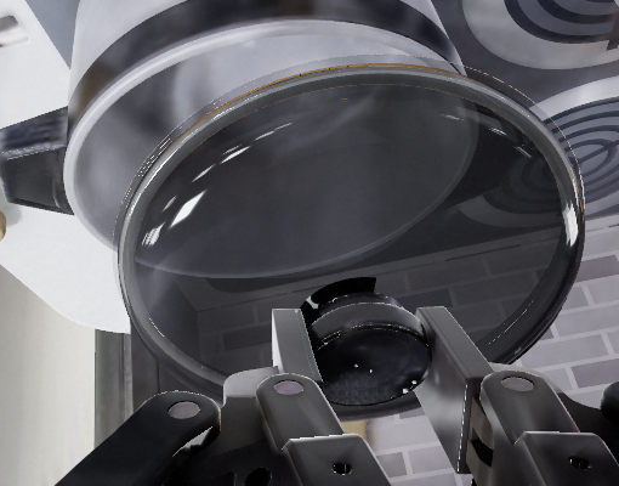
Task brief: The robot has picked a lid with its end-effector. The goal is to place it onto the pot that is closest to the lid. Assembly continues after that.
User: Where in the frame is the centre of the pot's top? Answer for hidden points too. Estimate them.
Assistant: x=272, y=184

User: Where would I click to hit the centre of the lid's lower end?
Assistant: x=343, y=260

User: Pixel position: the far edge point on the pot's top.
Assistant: x=294, y=273

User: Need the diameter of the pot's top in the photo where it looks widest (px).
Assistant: 421

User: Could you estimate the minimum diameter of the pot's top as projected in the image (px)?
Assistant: 245

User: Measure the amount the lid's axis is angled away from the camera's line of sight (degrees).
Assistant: 45.2

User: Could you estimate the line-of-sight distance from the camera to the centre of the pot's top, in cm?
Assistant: 21.5 cm

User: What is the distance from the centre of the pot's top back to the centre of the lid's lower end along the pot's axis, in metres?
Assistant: 0.036

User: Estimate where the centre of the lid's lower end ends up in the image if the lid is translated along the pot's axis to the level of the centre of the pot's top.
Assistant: x=319, y=150

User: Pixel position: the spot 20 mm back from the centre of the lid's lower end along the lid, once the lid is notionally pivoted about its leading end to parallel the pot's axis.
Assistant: x=358, y=330

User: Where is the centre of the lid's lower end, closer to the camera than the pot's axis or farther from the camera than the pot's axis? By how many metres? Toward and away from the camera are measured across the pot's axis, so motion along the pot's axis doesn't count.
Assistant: 0.012 m closer

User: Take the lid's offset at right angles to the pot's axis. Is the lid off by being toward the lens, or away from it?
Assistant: Toward the lens, 12 mm.

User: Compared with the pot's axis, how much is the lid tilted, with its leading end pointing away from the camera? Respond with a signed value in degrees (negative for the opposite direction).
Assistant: 17.7

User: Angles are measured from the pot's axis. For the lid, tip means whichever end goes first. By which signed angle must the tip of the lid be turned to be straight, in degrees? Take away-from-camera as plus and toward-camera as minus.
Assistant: -17.7°

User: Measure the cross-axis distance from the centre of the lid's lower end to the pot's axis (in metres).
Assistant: 0.020
